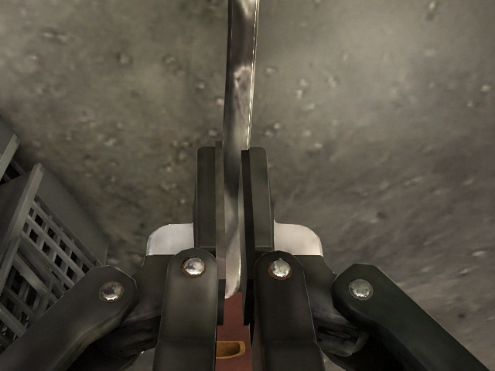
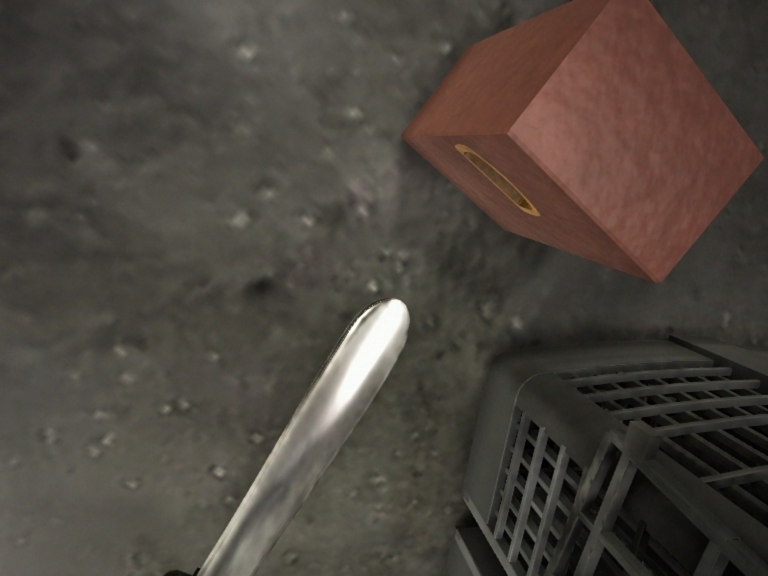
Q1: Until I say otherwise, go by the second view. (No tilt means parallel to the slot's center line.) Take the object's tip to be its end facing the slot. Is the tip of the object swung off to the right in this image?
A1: No.
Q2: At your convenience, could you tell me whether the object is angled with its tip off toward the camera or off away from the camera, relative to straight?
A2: Away
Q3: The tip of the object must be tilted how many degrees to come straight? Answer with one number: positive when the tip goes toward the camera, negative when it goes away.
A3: +11°
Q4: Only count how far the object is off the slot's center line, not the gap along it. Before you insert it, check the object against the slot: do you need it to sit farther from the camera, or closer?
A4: Closer
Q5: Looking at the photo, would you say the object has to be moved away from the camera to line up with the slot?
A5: No
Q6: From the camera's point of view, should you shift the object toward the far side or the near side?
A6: The near side
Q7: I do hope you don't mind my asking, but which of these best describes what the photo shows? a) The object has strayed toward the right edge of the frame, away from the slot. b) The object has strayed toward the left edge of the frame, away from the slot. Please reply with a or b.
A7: b
